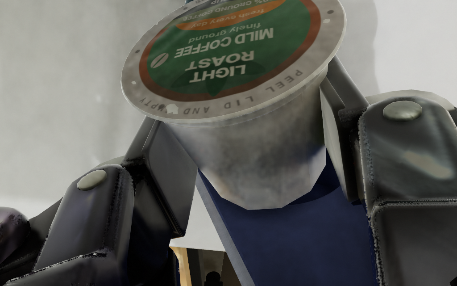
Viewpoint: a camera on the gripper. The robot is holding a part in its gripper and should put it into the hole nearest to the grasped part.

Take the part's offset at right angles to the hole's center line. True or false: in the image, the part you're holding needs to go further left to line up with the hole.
False

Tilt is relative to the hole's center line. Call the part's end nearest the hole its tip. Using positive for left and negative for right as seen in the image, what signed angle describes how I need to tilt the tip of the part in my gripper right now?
4°

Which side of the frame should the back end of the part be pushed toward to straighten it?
Right

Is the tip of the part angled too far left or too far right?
Too far right

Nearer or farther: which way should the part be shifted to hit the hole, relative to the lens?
Farther

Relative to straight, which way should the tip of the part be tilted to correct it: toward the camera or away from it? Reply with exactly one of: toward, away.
toward
